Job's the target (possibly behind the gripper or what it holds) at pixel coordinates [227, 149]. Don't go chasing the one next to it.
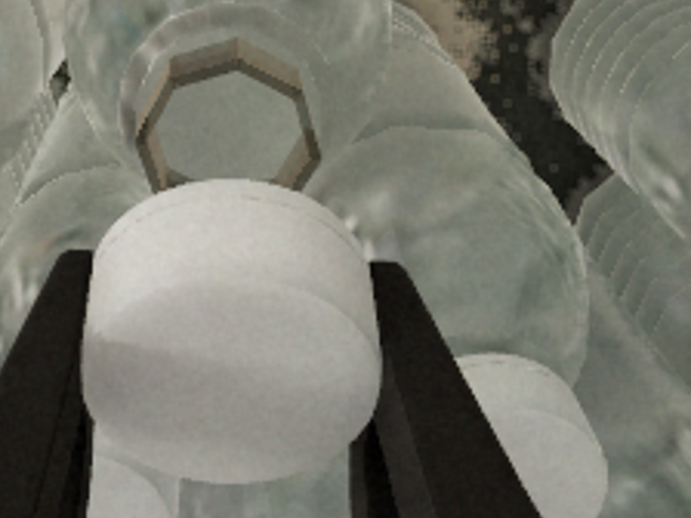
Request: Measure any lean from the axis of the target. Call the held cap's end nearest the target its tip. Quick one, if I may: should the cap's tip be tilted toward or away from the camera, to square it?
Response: Away

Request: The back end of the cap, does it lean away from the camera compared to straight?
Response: Yes

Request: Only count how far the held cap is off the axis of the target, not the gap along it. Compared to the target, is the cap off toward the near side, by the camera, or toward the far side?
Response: Toward the far side, 5 mm.

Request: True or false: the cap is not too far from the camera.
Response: False
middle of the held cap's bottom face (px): x=228, y=289
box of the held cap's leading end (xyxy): [89, 175, 369, 384]
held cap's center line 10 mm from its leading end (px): x=228, y=359
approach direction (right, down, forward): [0.07, -0.41, 0.91]
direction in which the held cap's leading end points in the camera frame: [0.06, -0.62, 0.78]
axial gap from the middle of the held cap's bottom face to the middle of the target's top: 27 mm
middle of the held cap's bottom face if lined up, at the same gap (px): x=229, y=242
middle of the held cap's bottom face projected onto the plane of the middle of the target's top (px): x=227, y=188
